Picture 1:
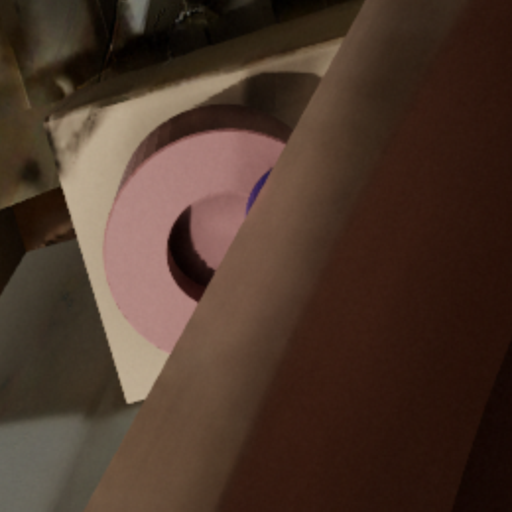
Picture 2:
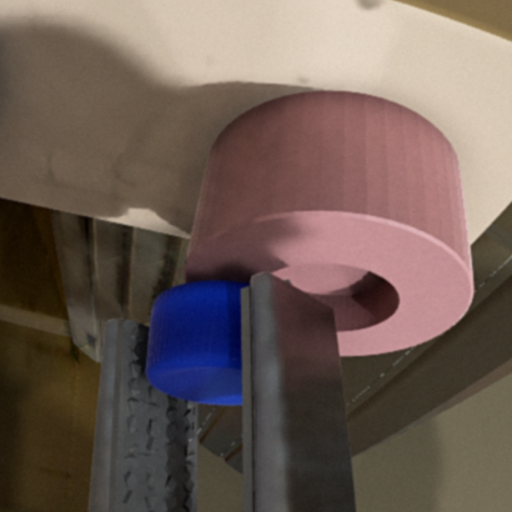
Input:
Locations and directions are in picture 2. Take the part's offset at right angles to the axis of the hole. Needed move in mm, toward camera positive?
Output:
1 mm

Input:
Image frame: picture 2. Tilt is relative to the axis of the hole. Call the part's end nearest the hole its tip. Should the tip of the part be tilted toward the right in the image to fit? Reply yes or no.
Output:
yes

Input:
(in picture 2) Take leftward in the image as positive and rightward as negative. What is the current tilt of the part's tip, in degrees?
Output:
6°

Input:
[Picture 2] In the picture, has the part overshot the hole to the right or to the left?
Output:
It has overshot to the left.
